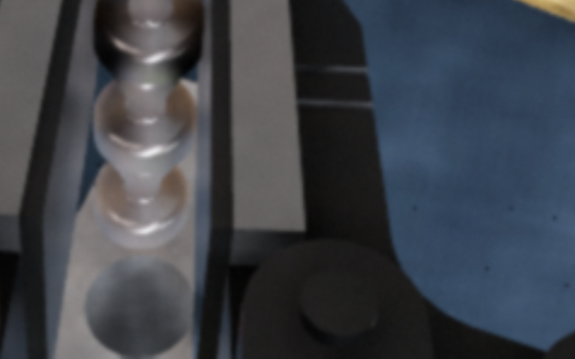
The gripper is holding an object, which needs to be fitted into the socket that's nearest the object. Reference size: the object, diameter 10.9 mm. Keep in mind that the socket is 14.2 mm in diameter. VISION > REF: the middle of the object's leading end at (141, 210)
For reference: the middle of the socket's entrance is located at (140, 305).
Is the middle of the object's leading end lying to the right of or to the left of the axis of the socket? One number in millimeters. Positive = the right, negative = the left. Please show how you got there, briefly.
Leading end at (141, 210), socket at (140, 305)
Gap along the axis ≈ 20.9 mm
Pushed straight in, it lands at (139, 294)
Its miss has a component of 1.3 px to the left
Scale that way ≈ 7.71 px/mm
Offset = 1.3 / 7.71 = 0.2 mm
Answer: -0.2
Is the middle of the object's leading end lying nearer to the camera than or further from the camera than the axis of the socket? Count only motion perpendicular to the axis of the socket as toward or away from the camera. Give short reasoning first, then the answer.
Leading end at (141, 210), socket at (140, 305)
Gap along the axis ≈ 20.9 mm
Pushed straight in, it lands at (139, 294)
Its miss has a component of 11.3 px further from the camera
Scale that way ≈ 7.11 px/mm
Offset = 11.3 / 7.11 = 1.6 mm
Answer: further
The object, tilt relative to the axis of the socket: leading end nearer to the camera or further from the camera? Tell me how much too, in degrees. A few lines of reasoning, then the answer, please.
If it were straight, the object would be seen about 31° from end-on
It's seen about 31° from end-on
Its tail end leans 31 - 31 = 0°
Answer: 0°
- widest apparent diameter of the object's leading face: 94 px
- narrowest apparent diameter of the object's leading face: 81 px
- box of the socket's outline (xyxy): [84, 256, 194, 357]
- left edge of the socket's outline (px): (84, 305)
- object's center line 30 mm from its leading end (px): (148, 52)
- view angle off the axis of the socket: 27°
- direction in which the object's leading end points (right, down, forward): [-0.10, 0.67, 0.74]
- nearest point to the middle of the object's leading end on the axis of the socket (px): (142, 221)
